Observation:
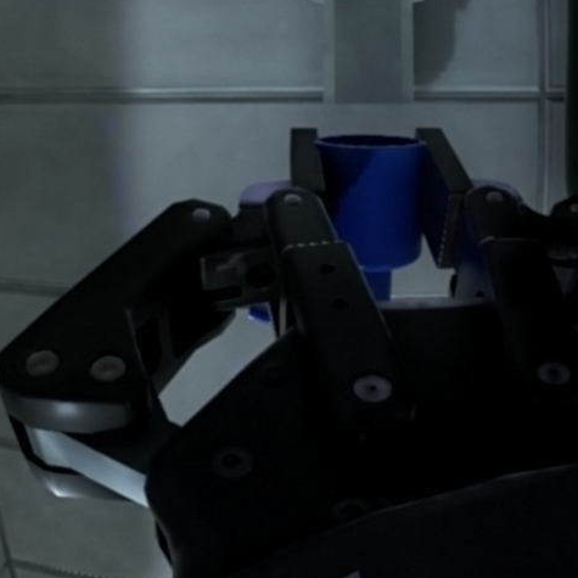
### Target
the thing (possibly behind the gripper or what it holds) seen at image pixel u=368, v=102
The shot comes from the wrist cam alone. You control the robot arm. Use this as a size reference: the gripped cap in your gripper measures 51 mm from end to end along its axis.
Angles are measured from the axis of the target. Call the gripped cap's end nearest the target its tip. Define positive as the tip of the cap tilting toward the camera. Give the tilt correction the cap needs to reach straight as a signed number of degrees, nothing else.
-2
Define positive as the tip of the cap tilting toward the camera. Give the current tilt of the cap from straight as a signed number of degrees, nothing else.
2
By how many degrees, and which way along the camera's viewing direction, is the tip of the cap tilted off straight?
2° toward the camera
